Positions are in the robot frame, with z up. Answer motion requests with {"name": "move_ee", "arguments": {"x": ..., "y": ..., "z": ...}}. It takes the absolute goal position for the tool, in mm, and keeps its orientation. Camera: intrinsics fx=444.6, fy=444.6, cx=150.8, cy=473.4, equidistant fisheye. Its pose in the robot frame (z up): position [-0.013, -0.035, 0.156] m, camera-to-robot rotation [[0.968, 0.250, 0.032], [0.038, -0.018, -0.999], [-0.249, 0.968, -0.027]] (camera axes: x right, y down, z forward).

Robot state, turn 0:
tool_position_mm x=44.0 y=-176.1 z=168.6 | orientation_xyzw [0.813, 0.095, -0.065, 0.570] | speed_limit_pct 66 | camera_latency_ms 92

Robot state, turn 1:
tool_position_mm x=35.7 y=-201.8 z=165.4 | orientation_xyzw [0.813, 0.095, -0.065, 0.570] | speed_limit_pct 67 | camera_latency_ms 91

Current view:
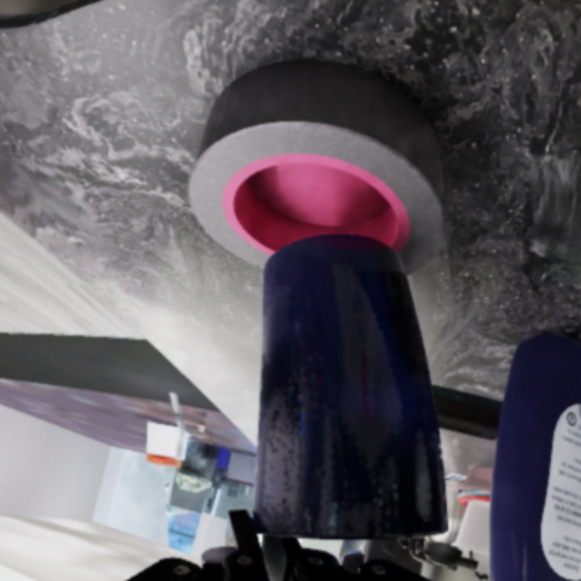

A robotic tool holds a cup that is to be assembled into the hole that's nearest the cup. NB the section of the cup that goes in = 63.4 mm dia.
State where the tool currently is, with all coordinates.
x=35.7 y=-201.8 z=165.4
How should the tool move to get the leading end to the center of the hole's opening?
{"name": "move_ee", "arguments": {"x": 20.7, "y": -187.3, "z": 155.5}}
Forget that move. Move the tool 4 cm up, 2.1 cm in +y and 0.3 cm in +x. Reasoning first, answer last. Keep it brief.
Now at x=35.7 y=-201.8 z=165.4
Move by x=3.0 y=21.0 z=40.0
x: 35.7 + 3.0 = 38.7
y: -201.8 + 21.0 = -180.8
z: 165.4 + 40.0 = 205.4
Answer: {"name": "move_ee", "arguments": {"x": 38.7, "y": -180.8, "z": 205.4}}
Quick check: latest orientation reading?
[0.813, 0.095, -0.065, 0.570]
